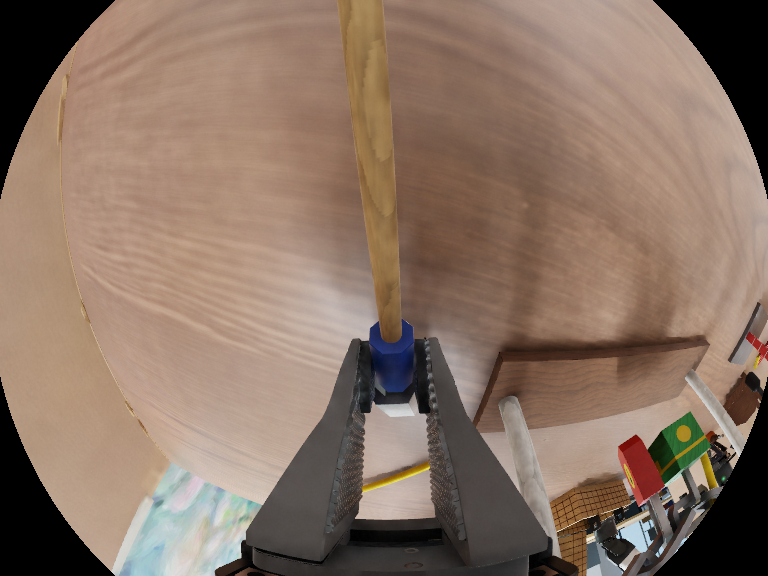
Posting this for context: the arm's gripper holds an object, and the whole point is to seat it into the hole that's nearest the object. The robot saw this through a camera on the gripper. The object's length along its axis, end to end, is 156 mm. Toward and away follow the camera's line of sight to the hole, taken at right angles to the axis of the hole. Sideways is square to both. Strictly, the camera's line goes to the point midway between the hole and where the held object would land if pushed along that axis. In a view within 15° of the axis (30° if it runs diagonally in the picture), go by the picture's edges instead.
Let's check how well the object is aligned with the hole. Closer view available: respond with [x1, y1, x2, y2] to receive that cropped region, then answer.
[350, 310, 470, 430]
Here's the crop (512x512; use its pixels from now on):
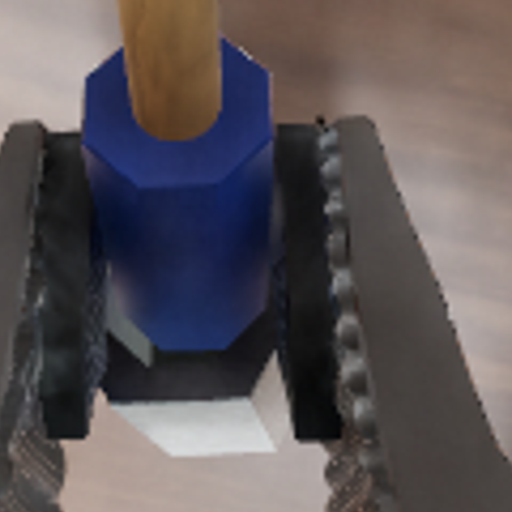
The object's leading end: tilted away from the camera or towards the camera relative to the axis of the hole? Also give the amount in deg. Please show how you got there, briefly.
Leading end at (192, 286)
30 mm back along its center line: (180, 141)
If it were straight, that would be at (144, 190)
The difference has a component of 28.9 px away from the camera
At about 11.22 px/mm, that's 28.9 / 11.22 = 2.6 mm
Its back end leans asin(2.6 / 30) = 5° that way, so its leading end points towards the camera
Answer: towards, 5 degrees
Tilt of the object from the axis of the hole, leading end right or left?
left
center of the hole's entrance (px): (177, 289)
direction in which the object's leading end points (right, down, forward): [0.07, 0.67, 0.74]
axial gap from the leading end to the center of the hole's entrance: 2.3 mm
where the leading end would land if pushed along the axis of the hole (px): (195, 291)
